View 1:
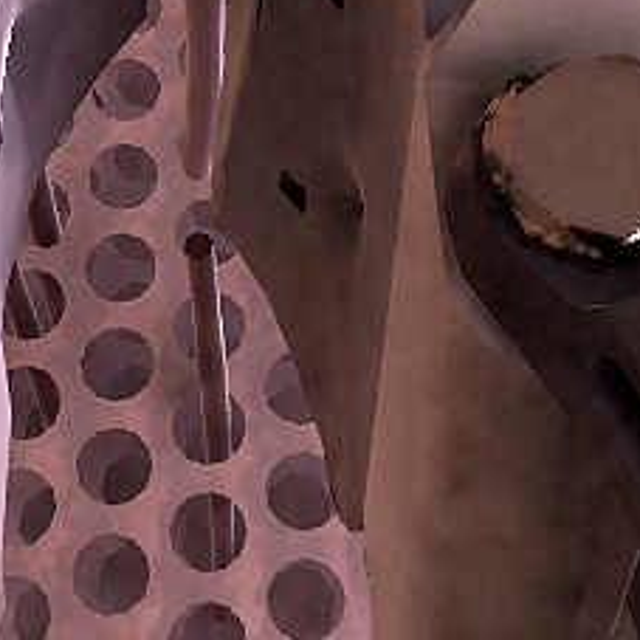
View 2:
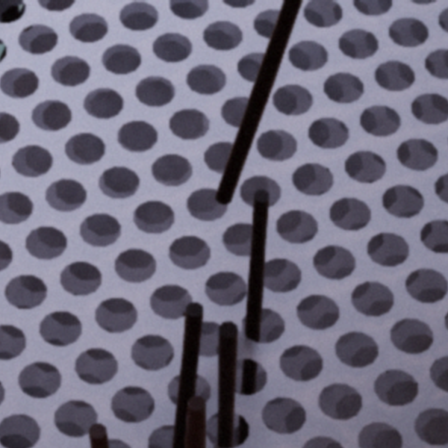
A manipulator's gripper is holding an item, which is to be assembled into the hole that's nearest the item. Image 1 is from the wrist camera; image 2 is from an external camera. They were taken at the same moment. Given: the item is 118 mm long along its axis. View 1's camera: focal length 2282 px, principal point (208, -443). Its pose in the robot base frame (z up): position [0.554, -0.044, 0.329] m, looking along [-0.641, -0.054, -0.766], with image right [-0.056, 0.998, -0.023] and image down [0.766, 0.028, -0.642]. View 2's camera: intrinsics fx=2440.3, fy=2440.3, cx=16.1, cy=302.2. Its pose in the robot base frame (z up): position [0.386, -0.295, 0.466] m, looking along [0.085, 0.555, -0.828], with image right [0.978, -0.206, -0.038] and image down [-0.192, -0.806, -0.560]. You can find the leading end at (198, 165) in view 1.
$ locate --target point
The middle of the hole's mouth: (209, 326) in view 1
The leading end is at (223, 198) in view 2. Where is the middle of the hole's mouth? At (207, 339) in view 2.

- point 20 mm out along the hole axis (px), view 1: (204, 251)
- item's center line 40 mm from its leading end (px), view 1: (189, 45)
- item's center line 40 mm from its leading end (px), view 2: (279, 38)
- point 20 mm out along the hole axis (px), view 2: (210, 278)
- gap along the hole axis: 43.6 mm
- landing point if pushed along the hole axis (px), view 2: (215, 337)
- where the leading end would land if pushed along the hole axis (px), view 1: (209, 340)
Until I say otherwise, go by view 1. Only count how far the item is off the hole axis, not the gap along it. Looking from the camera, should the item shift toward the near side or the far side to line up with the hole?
Far side
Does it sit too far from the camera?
No.
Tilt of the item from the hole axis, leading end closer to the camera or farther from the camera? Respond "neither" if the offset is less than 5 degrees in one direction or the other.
farther
